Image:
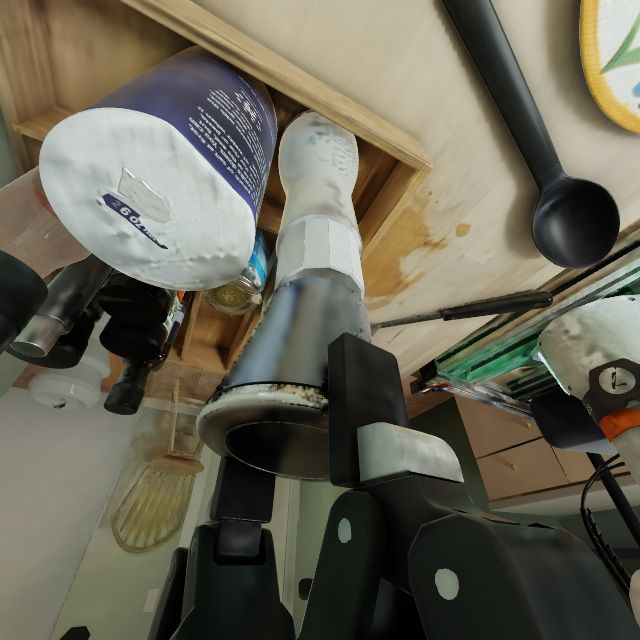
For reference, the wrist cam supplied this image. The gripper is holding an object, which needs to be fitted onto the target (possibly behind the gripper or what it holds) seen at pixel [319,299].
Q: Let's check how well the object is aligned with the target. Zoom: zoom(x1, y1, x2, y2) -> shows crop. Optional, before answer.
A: zoom(190, 160, 500, 470)
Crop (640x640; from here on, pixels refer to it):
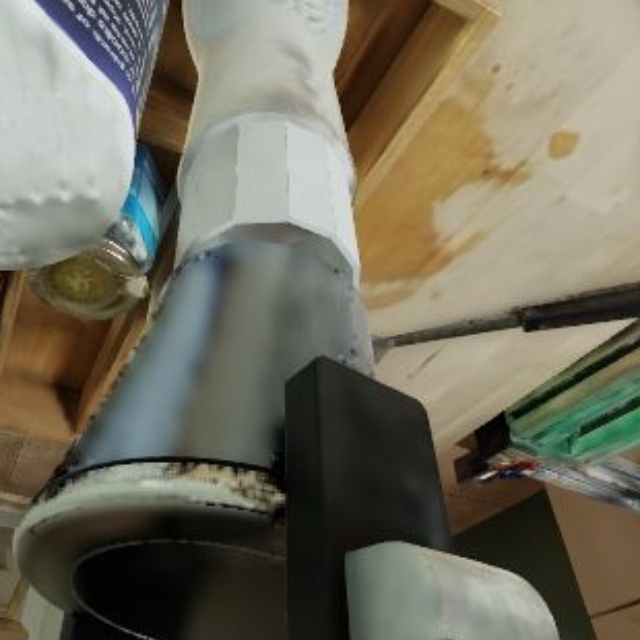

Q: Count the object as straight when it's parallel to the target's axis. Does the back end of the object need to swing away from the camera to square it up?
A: Yes

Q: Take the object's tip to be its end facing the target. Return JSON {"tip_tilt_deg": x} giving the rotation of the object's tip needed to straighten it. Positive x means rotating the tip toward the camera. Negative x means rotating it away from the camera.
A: {"tip_tilt_deg": 4.2}

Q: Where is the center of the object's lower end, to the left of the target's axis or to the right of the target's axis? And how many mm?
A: Left, 1 mm

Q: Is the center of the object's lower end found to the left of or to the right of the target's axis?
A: Left

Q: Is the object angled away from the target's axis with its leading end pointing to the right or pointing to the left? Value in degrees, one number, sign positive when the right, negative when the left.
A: 6.6

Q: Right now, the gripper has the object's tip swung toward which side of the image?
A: Right

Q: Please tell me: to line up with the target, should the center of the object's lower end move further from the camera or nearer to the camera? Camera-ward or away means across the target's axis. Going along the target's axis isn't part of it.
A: Nearer

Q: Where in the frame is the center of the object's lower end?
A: (262, 325)

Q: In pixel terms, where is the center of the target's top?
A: (267, 288)

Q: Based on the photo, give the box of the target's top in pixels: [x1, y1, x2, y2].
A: [175, 217, 358, 345]

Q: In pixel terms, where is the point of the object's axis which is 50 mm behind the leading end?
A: (228, 536)

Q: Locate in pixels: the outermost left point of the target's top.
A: (174, 289)

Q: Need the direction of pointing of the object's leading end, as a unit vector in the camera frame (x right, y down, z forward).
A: [0.11, -0.71, 0.69]

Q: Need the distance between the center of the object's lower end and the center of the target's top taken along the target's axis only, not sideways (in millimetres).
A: 5 mm

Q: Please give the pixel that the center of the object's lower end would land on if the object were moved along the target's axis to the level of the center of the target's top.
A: (262, 308)

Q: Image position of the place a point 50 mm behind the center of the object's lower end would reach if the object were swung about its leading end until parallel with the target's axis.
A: (263, 546)
